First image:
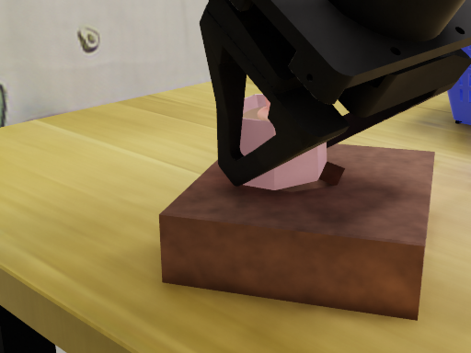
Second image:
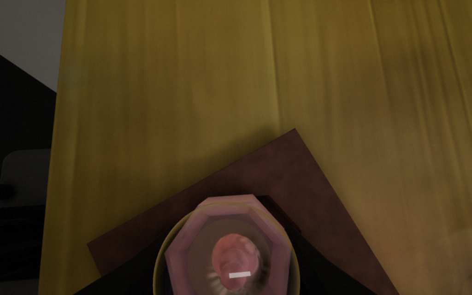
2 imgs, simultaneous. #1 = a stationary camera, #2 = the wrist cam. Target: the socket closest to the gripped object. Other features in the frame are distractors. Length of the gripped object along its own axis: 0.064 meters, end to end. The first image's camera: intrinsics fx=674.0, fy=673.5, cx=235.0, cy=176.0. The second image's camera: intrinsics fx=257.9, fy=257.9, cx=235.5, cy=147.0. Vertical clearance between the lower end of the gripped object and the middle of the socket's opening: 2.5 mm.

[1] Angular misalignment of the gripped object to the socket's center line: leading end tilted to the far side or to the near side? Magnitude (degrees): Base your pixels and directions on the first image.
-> Far side, 4 deg

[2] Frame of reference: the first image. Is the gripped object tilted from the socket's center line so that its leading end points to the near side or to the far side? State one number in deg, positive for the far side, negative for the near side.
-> +4

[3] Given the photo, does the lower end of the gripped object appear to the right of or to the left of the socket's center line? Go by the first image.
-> Left

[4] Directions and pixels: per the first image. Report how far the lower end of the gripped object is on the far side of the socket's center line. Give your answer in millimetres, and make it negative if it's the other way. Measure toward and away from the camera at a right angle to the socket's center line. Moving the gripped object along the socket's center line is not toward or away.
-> -4.0
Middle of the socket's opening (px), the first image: (290, 171)
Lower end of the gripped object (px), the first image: (275, 169)
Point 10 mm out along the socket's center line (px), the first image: (290, 151)
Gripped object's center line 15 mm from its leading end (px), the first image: (274, 139)
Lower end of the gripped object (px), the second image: (233, 244)
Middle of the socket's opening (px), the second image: (249, 248)
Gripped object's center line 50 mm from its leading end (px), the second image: (229, 272)
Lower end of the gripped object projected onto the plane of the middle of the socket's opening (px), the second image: (233, 243)
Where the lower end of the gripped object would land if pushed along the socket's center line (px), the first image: (275, 174)
